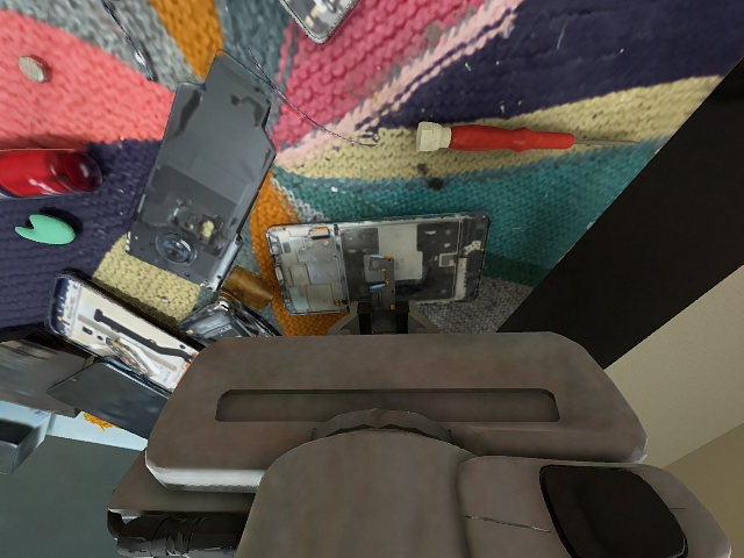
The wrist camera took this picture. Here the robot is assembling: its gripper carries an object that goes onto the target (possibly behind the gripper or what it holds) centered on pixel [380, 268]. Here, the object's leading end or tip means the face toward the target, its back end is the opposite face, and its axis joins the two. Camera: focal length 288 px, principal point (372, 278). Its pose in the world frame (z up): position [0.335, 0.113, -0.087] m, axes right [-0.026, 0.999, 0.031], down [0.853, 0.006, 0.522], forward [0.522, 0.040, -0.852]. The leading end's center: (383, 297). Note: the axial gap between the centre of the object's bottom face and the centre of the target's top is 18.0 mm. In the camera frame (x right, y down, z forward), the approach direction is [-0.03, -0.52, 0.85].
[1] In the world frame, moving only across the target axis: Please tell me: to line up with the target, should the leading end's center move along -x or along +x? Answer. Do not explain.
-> -x
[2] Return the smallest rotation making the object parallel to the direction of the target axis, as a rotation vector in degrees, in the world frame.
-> [-3, 0, 0]
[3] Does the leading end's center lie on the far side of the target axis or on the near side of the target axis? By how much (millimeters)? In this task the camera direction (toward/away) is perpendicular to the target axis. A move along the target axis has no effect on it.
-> Far side, 12.8 mm
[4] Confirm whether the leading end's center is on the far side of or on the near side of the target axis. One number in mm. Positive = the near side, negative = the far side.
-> -12.8
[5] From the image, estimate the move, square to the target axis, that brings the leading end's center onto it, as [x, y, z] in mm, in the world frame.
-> [-12.7, -1.6, 0.0]
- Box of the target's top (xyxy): [262, 211, 493, 316]
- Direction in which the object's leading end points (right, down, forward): [0.03, -0.52, 0.86]
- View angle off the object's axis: 35°
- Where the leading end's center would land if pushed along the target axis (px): (381, 283)
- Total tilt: 3°
